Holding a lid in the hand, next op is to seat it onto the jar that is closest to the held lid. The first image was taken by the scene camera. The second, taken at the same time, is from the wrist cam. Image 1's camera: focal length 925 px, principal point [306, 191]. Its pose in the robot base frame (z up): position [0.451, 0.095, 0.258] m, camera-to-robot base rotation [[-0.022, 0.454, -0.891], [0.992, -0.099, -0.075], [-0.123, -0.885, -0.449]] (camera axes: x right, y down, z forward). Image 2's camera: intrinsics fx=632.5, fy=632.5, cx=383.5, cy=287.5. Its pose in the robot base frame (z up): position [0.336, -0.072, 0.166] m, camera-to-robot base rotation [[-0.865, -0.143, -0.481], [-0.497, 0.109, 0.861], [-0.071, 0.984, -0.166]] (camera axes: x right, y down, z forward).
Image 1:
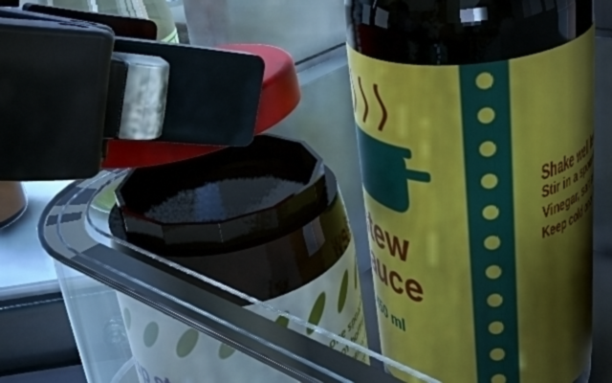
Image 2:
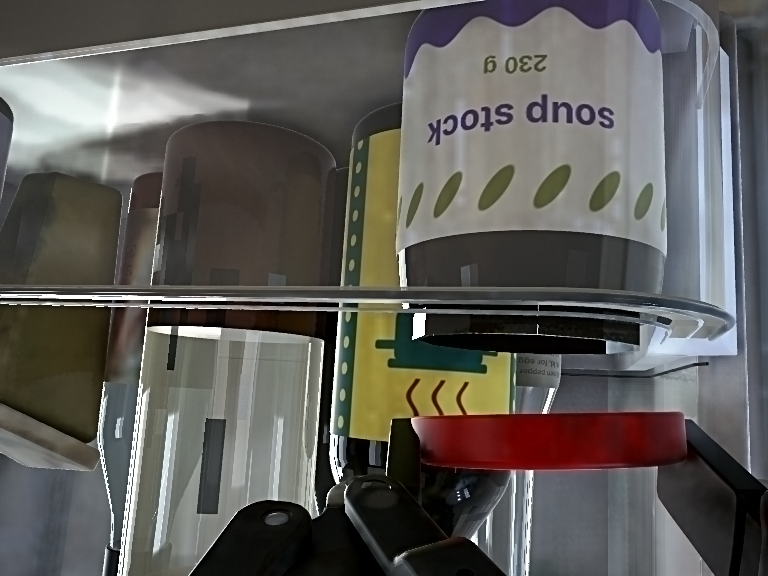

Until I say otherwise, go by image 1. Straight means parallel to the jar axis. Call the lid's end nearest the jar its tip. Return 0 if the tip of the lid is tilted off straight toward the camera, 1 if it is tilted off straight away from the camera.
0
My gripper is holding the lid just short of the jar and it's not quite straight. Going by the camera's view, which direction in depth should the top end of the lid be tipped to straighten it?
Toward the camera
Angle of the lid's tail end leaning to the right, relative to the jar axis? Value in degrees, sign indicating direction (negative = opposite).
-4
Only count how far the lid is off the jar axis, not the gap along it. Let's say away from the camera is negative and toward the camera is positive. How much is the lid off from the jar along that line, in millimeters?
-2 mm
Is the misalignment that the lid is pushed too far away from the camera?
Yes
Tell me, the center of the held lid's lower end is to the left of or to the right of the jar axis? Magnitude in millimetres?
Left, 6 mm
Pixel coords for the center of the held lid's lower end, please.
[184, 119]
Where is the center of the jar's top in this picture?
[218, 174]
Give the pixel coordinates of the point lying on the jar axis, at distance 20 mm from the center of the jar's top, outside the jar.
[205, 106]
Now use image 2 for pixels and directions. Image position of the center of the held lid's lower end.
[540, 414]
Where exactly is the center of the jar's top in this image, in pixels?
[523, 346]
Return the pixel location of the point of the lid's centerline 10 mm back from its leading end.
[543, 456]
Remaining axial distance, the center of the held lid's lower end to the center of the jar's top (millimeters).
17 mm
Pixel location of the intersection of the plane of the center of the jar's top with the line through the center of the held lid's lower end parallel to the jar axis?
[542, 345]
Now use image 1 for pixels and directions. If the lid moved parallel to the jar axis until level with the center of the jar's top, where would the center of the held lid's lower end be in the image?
[195, 176]
